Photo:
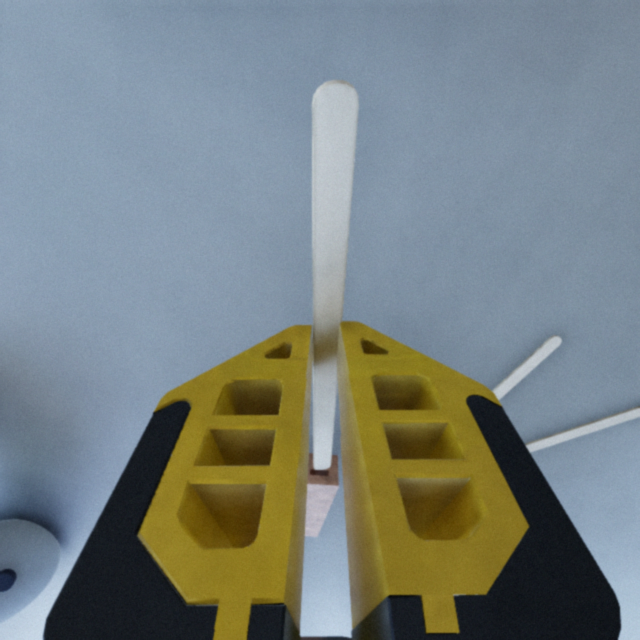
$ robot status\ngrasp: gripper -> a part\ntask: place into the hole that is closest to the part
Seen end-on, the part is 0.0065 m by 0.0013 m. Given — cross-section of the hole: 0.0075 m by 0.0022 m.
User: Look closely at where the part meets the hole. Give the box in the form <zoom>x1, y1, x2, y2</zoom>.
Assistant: <zoom>290, 400, 390, 500</zoom>
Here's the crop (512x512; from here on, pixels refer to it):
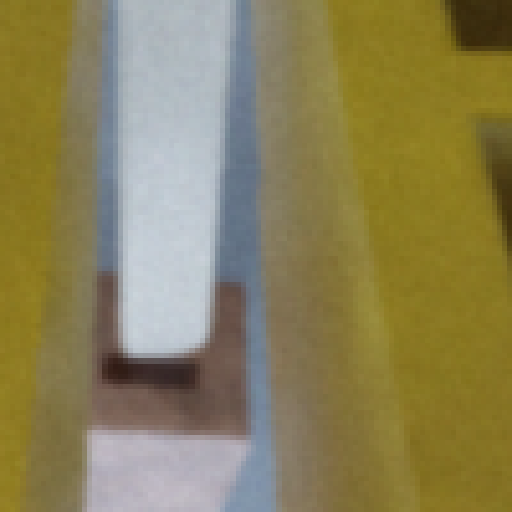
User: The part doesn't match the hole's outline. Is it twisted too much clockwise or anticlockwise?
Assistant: anticlockwise
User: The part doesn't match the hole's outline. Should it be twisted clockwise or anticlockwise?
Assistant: clockwise
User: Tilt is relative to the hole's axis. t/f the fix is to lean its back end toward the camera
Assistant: false
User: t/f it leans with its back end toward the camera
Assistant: true
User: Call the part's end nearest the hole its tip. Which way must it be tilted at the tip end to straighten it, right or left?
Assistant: left
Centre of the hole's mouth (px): (152, 372)
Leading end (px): (164, 350)
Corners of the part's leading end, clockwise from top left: (125, 347), (200, 336), (203, 353), (128, 364)
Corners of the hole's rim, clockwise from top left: (103, 354), (200, 361), (200, 389), (102, 382)
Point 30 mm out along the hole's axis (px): (222, 164)
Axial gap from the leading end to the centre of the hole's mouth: 4.2 mm
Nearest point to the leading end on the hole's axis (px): (160, 345)
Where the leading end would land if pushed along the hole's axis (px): (155, 376)
